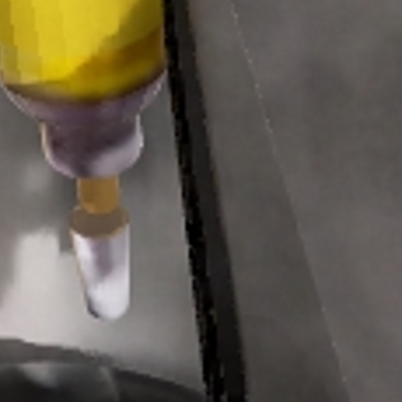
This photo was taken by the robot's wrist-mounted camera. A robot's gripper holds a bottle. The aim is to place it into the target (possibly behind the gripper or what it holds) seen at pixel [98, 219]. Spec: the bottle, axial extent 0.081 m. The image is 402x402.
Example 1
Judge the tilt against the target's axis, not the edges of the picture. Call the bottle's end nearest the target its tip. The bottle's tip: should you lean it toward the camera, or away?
toward
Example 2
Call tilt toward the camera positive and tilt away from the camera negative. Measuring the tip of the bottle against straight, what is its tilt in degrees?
-7°
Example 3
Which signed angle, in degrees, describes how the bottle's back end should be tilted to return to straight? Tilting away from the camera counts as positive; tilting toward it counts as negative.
+7°
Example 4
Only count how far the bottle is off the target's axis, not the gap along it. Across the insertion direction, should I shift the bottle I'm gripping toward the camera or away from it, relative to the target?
I should shift it toward the camera.
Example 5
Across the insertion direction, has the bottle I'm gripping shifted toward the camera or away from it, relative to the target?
It has shifted away from the camera.
